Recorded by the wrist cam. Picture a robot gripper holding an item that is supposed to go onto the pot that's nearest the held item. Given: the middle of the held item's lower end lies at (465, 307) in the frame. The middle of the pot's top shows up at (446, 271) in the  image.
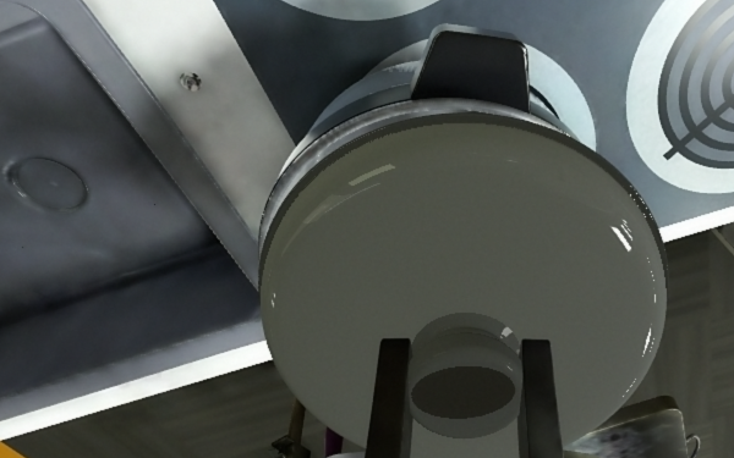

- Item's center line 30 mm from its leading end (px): (465, 382)
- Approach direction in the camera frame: [-0.12, -0.54, 0.84]
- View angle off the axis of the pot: 40°
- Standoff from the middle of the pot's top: 24 mm
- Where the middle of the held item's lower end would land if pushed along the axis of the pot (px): (459, 258)
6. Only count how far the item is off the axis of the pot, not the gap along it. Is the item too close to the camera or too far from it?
Too close
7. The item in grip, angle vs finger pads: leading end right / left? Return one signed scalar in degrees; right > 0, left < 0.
0
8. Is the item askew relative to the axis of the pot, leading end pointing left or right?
Right
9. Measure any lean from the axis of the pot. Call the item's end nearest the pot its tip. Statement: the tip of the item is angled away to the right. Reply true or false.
true
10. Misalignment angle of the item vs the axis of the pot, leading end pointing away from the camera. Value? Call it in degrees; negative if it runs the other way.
+7
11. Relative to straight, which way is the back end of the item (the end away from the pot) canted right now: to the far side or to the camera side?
Camera side
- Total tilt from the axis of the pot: 9°
